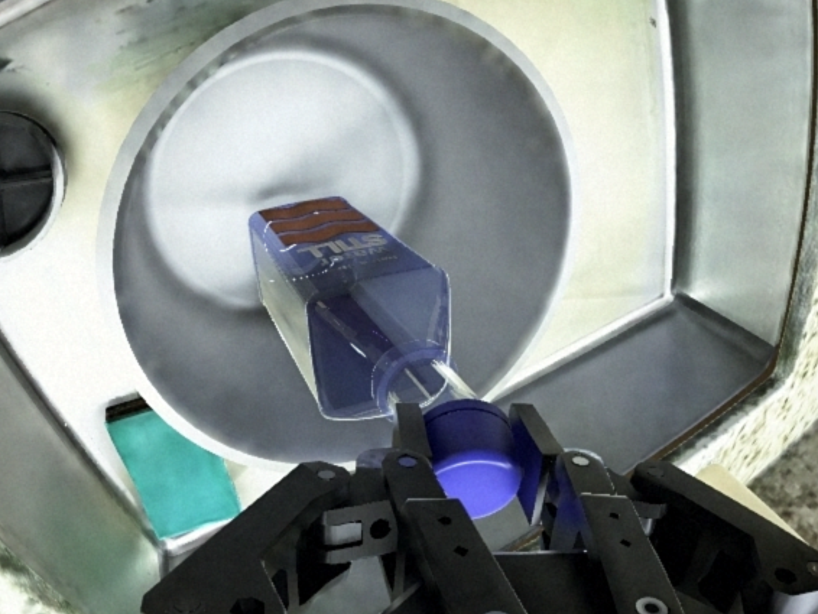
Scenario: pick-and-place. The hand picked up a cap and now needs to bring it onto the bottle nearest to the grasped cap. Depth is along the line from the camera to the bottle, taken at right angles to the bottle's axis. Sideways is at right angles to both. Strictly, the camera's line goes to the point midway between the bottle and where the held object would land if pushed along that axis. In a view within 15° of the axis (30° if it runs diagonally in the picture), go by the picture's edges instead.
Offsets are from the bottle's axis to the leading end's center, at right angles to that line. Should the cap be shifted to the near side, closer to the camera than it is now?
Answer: No
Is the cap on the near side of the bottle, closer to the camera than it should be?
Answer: Yes
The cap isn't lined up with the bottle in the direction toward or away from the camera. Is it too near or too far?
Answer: Too near
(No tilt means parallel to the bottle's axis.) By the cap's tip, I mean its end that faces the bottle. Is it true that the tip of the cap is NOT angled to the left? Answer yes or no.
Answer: yes
